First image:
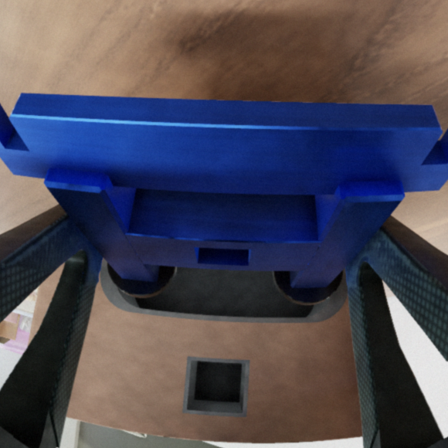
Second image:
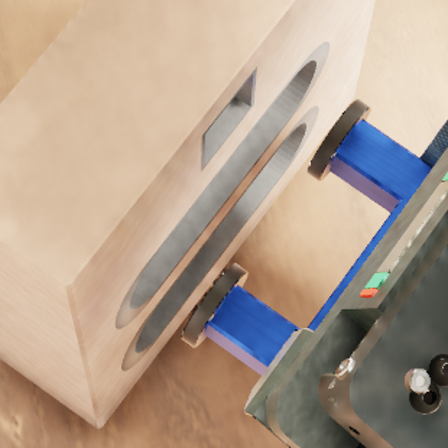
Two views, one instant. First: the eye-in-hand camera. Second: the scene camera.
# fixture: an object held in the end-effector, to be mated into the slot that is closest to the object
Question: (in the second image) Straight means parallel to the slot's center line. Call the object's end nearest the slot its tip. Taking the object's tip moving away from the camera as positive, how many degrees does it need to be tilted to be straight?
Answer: 4°

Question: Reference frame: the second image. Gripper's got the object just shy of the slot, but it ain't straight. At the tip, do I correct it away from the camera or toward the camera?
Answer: Away

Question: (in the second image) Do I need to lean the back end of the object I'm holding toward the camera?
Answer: Yes.
